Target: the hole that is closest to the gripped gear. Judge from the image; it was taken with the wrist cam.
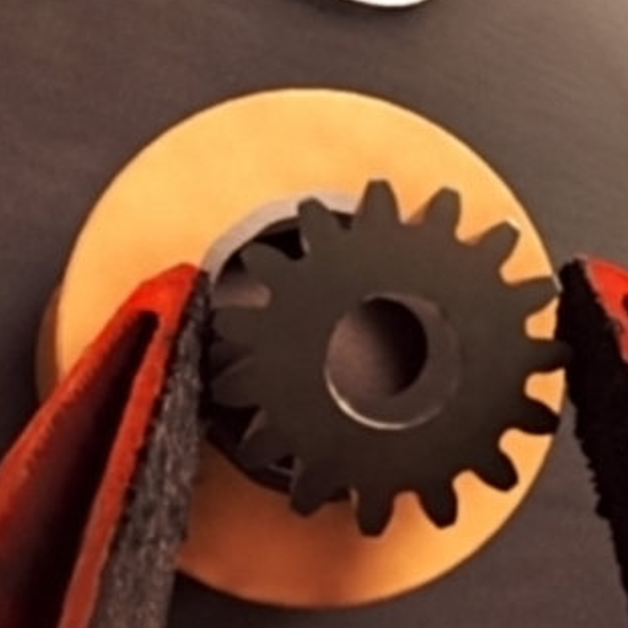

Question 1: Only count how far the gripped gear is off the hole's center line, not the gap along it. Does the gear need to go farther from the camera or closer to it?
Closer to the camera, by 2.8 mm.
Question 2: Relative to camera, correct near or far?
Near
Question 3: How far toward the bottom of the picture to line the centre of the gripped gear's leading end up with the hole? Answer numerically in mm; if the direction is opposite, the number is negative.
-1.4
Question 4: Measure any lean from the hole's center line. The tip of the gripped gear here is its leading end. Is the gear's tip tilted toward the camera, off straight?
No.
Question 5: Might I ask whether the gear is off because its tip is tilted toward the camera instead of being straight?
No
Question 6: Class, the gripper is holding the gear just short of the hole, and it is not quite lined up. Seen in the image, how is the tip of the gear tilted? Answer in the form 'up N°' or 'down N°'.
up 3.6°
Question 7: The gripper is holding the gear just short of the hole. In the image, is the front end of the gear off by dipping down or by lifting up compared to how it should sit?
up
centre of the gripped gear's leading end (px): (375, 348)
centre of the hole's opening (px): (338, 344)
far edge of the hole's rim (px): (461, 324)
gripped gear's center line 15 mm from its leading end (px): (386, 354)
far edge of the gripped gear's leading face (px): (517, 324)
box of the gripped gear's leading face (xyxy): [230, 206, 518, 488]
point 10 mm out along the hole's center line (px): (360, 341)
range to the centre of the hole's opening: 11.8 cm
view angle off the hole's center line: 19.0°
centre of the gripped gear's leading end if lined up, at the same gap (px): (356, 341)
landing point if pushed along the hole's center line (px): (356, 351)
